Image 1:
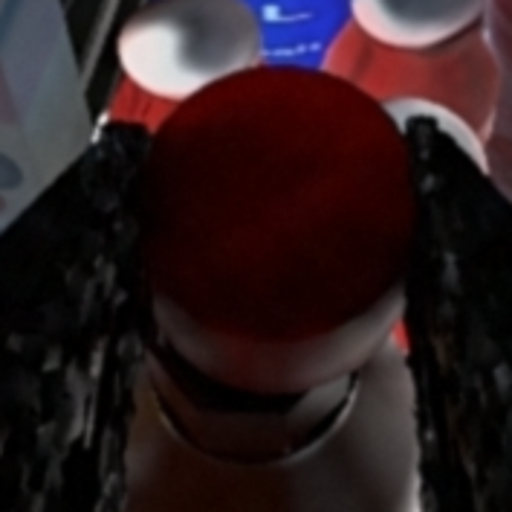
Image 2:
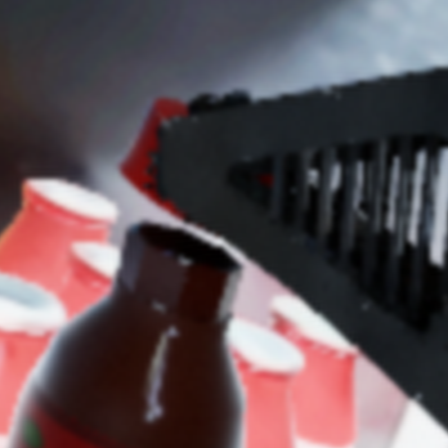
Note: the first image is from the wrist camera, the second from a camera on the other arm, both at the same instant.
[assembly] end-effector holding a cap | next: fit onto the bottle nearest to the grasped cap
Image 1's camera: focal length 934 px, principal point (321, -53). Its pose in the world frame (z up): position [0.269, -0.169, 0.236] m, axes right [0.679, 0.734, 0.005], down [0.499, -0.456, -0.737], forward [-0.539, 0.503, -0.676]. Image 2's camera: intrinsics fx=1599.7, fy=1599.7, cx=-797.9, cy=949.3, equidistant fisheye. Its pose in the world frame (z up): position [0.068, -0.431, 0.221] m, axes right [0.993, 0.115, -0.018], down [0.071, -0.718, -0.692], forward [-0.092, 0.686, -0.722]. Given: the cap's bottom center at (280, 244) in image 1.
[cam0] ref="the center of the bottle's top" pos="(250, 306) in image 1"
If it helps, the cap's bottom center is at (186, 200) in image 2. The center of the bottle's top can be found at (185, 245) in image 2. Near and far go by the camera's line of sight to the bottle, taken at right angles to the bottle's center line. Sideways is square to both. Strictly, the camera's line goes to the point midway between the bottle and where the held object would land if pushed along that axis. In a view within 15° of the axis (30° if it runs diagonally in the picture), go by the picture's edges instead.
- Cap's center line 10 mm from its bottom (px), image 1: (278, 210)
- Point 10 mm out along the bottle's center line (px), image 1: (246, 261)
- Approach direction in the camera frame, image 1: [-0.01, 0.74, 0.68]
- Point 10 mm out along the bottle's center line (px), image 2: (197, 200)
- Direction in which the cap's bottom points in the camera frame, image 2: [-0.11, 0.59, 0.80]
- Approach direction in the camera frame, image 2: [0.02, 0.69, 0.72]
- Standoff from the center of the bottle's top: 8.2 mm
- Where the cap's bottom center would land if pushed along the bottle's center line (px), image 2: (176, 236)
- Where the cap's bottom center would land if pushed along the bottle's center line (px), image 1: (281, 280)
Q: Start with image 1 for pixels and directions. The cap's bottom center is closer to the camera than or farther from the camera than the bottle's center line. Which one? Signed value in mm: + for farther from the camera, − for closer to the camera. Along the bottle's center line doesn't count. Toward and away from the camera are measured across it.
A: 2.8
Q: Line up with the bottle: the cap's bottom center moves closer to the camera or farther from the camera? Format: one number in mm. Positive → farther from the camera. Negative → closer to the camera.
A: -2.8
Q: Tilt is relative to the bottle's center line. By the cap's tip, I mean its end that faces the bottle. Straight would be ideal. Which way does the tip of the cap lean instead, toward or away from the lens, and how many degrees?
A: Away from the lens, 10.4°
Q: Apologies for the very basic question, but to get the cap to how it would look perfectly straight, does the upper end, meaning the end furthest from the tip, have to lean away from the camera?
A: Yes
